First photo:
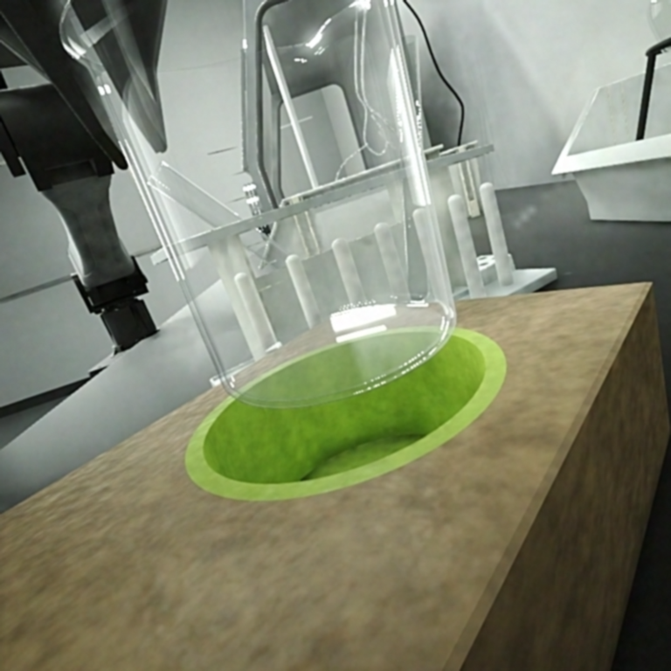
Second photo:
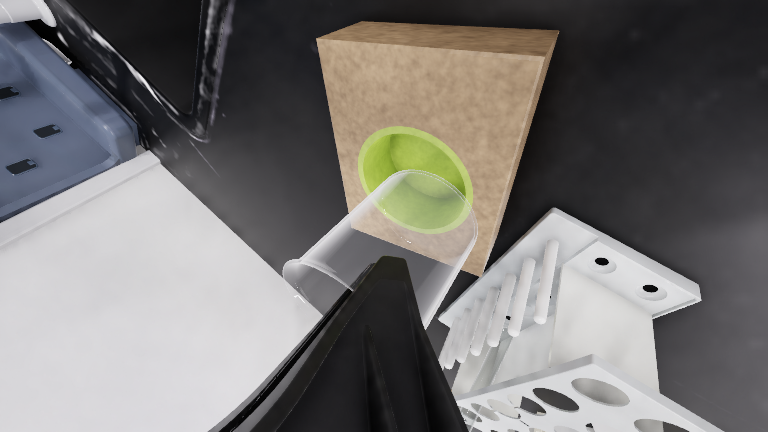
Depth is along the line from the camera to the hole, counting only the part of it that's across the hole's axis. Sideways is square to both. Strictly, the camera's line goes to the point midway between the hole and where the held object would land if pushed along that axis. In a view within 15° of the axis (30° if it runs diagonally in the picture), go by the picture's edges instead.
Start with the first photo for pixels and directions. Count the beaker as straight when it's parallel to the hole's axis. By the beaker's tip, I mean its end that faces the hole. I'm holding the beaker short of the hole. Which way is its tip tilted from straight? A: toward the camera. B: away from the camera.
B

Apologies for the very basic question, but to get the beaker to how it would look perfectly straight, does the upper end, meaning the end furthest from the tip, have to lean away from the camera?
Yes

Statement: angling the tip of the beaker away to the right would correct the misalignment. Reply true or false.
true

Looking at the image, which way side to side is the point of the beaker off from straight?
Left

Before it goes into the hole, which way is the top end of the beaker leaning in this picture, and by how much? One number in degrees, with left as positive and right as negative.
-2°

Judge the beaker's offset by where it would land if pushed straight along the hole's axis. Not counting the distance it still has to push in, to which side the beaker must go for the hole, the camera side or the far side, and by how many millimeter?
To the camera side, 21.5 mm.

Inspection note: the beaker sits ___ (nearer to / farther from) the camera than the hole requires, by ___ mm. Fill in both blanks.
Farther from, 21.5 mm

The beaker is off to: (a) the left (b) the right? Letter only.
b
